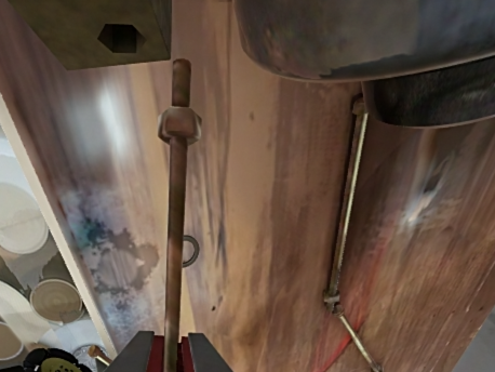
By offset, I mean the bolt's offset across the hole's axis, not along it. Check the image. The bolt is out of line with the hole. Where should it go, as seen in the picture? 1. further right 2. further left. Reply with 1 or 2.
2

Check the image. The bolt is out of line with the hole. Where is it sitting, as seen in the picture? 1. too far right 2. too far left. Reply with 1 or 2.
1

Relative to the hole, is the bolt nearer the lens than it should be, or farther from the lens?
Nearer

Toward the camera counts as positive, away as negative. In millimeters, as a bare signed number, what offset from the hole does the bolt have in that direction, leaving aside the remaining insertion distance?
2
